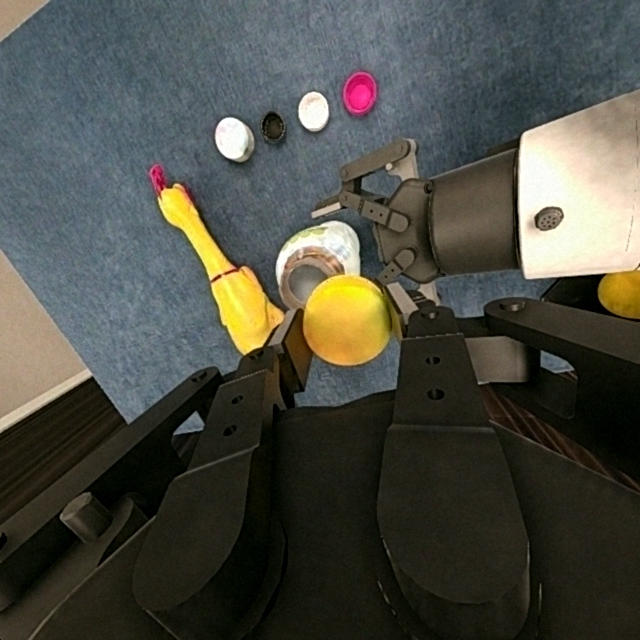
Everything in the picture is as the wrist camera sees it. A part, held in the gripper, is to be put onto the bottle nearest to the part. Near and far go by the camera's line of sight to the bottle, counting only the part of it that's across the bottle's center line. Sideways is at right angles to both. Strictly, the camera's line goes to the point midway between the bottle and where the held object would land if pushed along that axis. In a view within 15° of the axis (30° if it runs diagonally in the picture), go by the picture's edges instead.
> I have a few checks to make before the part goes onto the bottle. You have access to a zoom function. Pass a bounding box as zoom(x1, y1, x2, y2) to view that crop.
zoom(250, 170, 480, 400)
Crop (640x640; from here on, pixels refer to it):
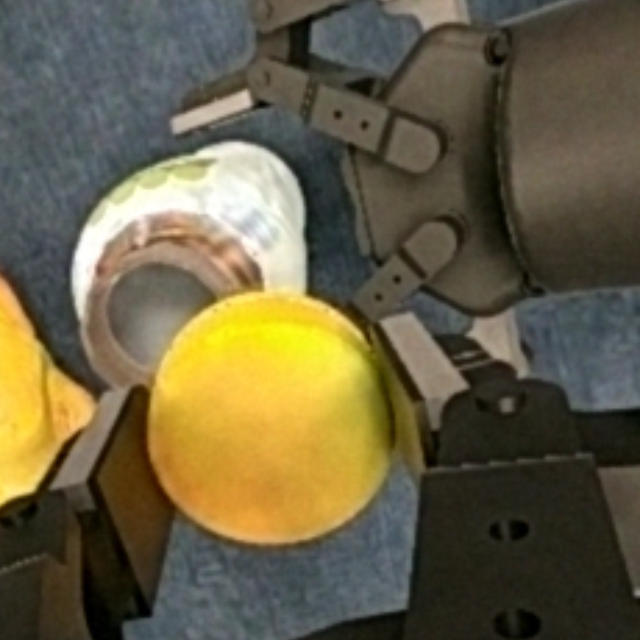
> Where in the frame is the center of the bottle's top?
(156, 333)
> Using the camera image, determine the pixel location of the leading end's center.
(267, 400)
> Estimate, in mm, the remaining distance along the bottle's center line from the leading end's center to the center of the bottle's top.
26 mm
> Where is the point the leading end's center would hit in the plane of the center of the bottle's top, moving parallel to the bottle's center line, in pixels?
(274, 354)
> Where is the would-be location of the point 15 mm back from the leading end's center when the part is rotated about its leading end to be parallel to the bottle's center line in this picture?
(262, 435)
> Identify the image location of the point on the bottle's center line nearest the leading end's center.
(127, 375)
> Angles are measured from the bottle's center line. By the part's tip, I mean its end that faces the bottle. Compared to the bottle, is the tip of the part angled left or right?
Left.
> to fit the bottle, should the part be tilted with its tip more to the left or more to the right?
right
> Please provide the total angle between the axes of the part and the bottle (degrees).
4°
